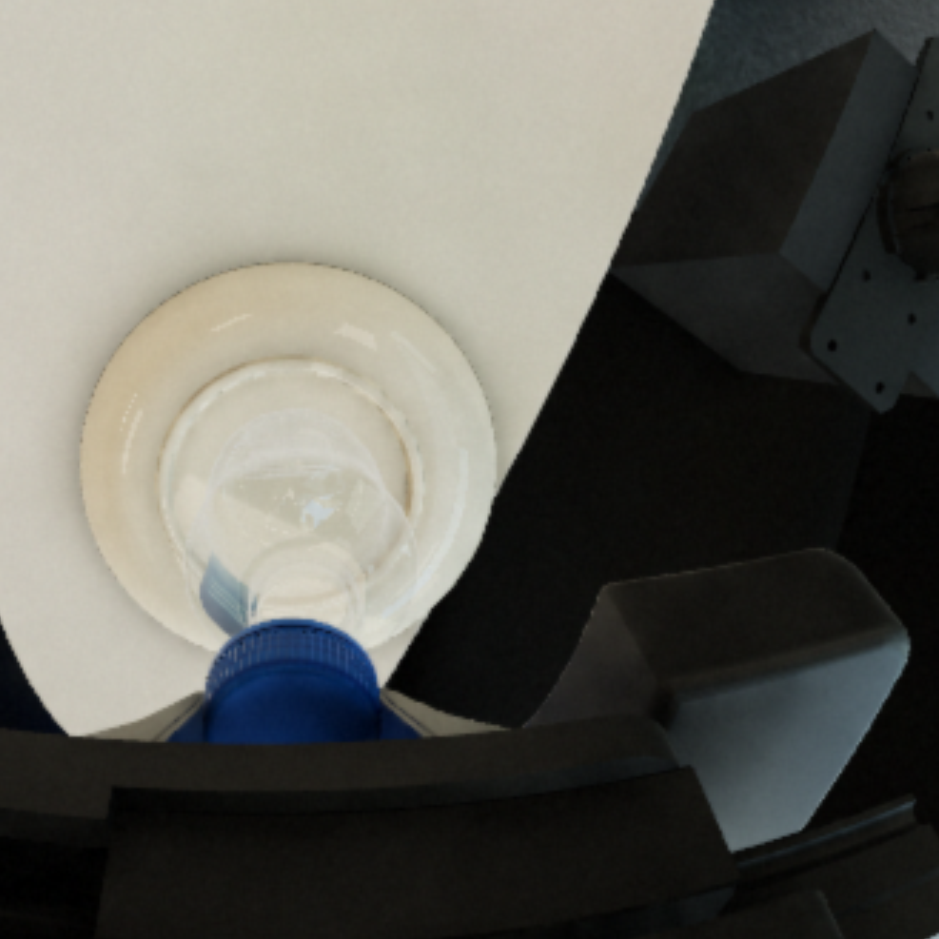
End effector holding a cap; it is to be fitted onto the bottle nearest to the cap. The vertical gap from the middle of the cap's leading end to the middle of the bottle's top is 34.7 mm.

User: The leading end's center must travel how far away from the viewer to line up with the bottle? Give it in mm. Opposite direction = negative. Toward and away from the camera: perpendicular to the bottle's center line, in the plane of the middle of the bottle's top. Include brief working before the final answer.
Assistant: Leading end at (291, 688), bottle at (306, 624)
Gap along the axis ≈ 34.7 mm
Pushed straight on, it lands at (289, 620)
Its miss has a component of 4.3 px toward the viewer
Scale that way ≈ 3.94 px/mm
Offset = 4.3 / 3.94 = 1.1 mm
Answer: 1.1
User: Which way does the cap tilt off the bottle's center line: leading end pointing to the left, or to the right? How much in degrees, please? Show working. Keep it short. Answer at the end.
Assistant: Leading end at (291, 688)
10 mm back along its center line: (291, 717)
If it were straight, that would be at (292, 712)
The difference has a component of 1.8 px to the left
At about 5.7 px/mm, that's 1.8 / 5.7 = 0.3 mm
Its rear end leans asin(0.3 / 10) = 2° that way, so its leading end points to the right
Answer: 2° right
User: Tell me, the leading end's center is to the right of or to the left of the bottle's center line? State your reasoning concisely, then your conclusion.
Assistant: Leading end at (291, 688), bottle at (306, 624)
Gap along the axis ≈ 34.7 mm
Pushed straight on, it lands at (289, 620)
Its miss has a component of 16.9 px to the left
Scale that way ≈ 4.44 px/mm
Offset = 16.9 / 4.44 = 3.8 mm
Answer: left
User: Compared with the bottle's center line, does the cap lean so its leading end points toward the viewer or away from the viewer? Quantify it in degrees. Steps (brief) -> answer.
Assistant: If it were straight, the cap would be seen about 27° from end-on
It's seen about 33° from end-on
Its rear end leans 33 - 27 = 6° away from the viewer, so its leading end points toward the viewer
Answer: 6° toward
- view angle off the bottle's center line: 23°
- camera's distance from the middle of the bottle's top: 19.6 cm
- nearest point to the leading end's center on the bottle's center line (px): (312, 692)
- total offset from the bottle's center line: 4.0 mm
